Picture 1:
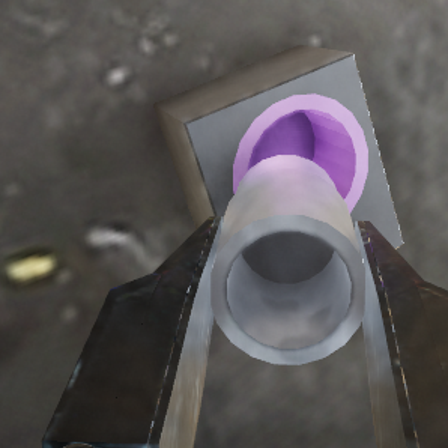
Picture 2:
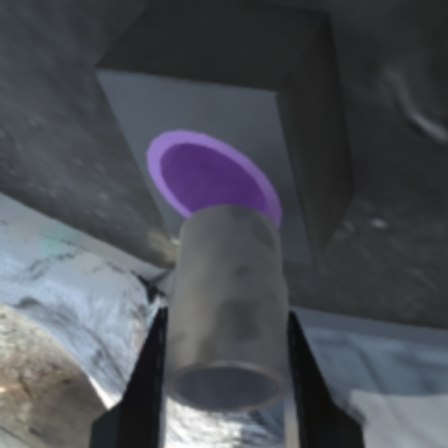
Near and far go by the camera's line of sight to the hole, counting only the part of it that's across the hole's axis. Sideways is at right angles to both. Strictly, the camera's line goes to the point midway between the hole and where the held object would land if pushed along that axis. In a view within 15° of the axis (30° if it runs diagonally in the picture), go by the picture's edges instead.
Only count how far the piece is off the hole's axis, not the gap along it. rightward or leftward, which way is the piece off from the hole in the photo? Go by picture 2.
rightward

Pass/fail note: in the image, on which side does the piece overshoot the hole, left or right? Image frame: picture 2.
Right

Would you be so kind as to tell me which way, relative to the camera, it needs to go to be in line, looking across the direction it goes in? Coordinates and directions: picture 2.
Away from the camera

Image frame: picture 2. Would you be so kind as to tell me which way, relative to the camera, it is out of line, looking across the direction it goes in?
Toward the camera

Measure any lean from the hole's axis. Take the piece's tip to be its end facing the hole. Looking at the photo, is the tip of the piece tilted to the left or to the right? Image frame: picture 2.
To the left.

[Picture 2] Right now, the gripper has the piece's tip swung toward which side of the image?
Left
